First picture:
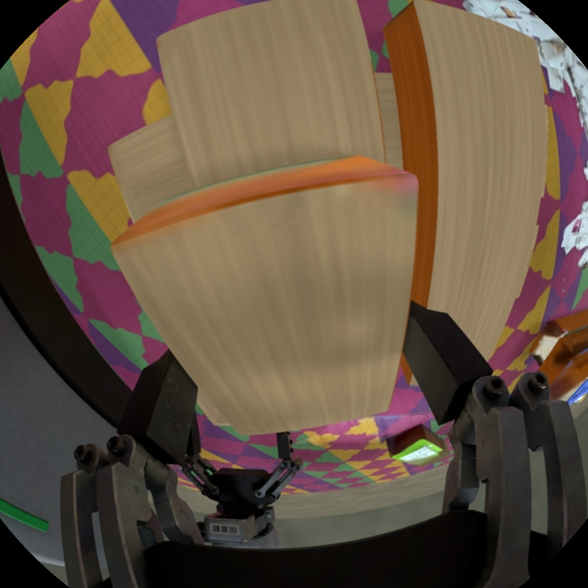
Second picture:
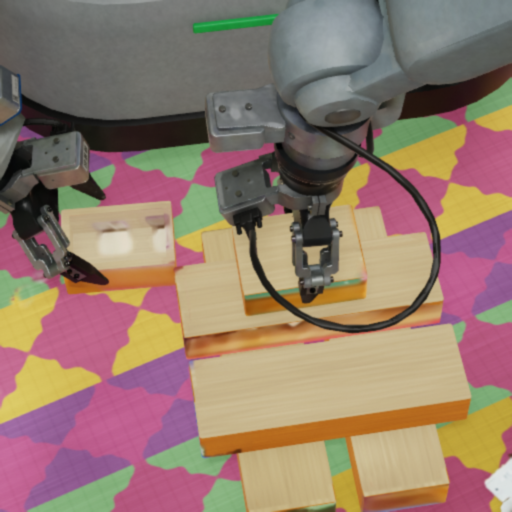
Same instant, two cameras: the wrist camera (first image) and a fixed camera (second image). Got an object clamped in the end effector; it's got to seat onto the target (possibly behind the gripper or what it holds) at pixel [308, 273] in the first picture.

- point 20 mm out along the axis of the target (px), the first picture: (312, 299)

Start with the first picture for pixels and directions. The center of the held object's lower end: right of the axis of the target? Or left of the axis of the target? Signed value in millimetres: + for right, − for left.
-10.1

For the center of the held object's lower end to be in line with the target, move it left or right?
right
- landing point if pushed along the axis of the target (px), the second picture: (299, 274)
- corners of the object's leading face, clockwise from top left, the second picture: (233, 244), (350, 226), (366, 298), (245, 316)

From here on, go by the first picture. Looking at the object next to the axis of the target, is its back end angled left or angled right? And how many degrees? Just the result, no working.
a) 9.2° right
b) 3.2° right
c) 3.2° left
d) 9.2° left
b
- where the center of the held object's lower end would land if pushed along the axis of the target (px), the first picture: (287, 287)

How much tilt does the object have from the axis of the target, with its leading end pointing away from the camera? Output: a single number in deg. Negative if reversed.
-1.0
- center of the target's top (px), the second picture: (307, 283)
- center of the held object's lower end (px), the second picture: (299, 270)
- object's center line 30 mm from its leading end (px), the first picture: (292, 344)
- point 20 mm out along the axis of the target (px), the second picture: (307, 271)

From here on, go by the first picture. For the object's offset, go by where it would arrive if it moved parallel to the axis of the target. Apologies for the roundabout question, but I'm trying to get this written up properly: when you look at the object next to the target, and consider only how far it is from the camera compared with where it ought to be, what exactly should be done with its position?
Move it closer to the camera
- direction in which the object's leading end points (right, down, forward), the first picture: [-0.08, -0.59, 0.81]
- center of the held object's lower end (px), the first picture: (287, 295)

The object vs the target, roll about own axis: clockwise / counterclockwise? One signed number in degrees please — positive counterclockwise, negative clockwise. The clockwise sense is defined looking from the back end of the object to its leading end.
-0.3
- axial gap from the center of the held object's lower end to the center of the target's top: 6.2 mm

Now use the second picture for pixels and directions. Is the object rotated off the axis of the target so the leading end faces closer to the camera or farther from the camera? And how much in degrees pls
farther, 3.3°

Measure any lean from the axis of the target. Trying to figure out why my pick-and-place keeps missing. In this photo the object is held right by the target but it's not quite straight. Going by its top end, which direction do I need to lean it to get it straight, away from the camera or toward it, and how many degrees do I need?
Away from the camera, 3.3°
